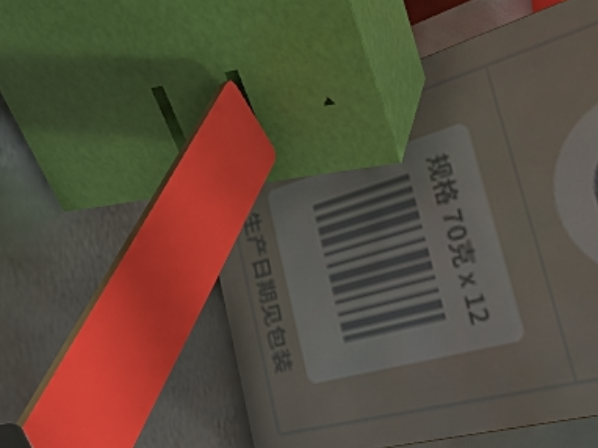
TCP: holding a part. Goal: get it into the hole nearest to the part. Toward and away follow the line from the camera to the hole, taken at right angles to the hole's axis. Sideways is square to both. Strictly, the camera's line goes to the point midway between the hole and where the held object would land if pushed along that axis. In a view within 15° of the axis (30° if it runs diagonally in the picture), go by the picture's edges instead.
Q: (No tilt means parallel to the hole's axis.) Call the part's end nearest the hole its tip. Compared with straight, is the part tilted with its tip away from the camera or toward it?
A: It's tilted with its tip toward the camera.

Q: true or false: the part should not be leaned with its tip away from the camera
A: false

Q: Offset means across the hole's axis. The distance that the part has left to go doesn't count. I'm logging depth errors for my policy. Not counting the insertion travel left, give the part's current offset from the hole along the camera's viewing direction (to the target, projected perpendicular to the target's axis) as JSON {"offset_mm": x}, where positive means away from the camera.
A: {"offset_mm": -3.0}

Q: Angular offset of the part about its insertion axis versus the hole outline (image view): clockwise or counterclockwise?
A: counterclockwise

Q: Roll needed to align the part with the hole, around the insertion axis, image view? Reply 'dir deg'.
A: cw 6
